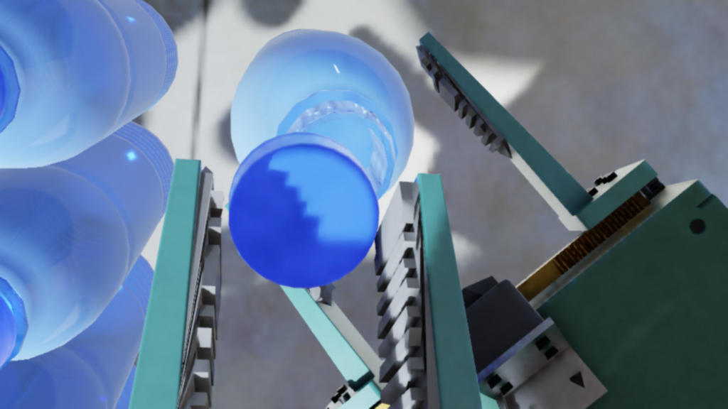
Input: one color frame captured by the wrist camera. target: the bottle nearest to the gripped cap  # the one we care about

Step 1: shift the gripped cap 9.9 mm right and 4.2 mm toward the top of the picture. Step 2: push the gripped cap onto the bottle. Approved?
Yes. It's already straight, so go ahead.
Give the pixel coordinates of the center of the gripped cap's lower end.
(301, 202)
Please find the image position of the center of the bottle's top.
(342, 165)
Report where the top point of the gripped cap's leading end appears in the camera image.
(299, 131)
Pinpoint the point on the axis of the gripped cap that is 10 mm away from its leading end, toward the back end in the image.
(304, 215)
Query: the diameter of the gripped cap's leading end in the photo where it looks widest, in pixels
143 px
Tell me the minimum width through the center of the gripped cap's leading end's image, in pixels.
137 px
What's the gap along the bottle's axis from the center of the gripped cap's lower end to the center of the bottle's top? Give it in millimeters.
Can't tell exactly from nearly end-on: roughly 3 to 19 mm. A side view would help.
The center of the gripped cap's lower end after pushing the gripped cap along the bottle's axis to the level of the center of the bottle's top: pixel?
(298, 184)
